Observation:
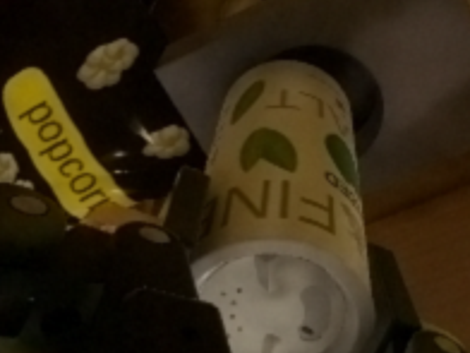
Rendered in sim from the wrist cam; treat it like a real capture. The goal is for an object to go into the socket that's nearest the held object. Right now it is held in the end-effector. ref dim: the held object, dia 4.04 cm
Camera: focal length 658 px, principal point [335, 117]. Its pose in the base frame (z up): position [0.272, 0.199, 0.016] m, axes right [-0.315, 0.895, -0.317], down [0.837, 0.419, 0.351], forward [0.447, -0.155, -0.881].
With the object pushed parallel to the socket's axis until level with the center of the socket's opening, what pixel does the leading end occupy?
[287, 116]

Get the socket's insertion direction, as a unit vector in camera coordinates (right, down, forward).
[-0.05, -0.43, 0.90]

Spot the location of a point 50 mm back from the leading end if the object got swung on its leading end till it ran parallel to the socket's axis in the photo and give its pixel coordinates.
[283, 203]

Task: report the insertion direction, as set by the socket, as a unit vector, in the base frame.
[0.06, -0.36, -0.93]

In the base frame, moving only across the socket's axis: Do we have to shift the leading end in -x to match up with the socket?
yes

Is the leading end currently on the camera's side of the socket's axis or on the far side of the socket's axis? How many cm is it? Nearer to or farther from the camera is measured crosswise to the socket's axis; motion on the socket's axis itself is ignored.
far side, 0.13 cm

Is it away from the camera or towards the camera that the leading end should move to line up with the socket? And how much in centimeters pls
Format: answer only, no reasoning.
towards, 0.13 cm

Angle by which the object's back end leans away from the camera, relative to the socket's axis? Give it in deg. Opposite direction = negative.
0.7

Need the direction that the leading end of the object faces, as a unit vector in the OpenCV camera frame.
[-0.03, -0.44, 0.90]

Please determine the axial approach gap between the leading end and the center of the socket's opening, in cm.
0.10 cm

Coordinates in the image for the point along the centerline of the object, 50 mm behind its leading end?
[280, 205]

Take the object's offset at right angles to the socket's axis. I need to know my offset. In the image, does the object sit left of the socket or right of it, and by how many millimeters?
Left of it, 8.2 mm

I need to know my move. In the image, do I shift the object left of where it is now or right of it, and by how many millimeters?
Right of it, 8.2 mm

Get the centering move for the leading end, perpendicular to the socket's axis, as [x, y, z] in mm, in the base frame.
[-3.5, 6.9, -2.9]

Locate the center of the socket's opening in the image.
[312, 112]
